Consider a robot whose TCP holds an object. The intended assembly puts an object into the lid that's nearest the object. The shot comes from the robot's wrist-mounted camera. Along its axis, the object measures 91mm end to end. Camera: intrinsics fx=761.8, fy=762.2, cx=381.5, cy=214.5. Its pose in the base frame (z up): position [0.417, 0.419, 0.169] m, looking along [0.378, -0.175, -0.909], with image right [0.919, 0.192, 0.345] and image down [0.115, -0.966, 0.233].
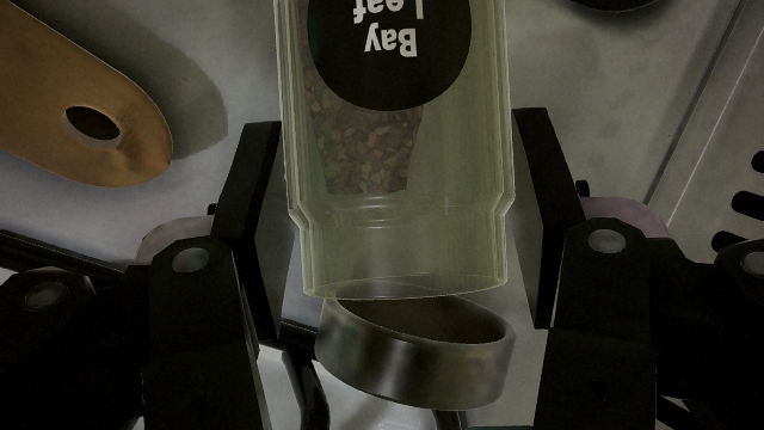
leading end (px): (405, 286)
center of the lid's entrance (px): (421, 309)
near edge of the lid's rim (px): (416, 336)
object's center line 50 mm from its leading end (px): (389, 18)
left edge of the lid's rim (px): (337, 290)
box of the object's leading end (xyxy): [303, 274, 507, 301]
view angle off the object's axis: 83°
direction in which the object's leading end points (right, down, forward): [0.06, 1.00, 0.02]
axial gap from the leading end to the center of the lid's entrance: 0.011 m
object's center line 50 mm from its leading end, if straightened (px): (462, 16)
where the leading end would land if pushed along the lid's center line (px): (393, 342)
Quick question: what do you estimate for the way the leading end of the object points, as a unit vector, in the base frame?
[0.18, -0.96, 0.23]
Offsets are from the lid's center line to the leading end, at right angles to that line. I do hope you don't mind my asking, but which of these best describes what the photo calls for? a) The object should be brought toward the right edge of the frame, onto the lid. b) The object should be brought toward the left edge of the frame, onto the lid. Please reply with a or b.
a
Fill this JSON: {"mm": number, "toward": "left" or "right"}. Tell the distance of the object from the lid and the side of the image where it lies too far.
{"mm": 4, "toward": "left"}
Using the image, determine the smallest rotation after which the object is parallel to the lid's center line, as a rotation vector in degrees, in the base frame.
[13, 0, -11]
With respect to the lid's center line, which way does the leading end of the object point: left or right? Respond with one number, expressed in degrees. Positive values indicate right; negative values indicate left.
16
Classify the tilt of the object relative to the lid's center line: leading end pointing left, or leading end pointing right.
right
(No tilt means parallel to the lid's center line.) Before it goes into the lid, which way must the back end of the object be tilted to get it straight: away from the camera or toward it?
The back end must be tilted 7° toward the camera.
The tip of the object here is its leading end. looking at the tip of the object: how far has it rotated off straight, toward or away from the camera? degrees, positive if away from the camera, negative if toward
-7°
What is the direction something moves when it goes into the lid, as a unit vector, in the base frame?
[-0.01, -1.00, 0.00]
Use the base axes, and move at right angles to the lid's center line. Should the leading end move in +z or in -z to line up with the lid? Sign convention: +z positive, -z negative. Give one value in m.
-0.022
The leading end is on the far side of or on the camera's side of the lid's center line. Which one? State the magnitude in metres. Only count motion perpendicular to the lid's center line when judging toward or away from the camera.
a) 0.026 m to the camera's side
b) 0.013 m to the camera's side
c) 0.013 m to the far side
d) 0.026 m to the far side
a
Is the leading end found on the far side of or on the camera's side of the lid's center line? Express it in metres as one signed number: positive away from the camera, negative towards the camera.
-0.026
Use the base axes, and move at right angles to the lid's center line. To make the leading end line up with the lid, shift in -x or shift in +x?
+x
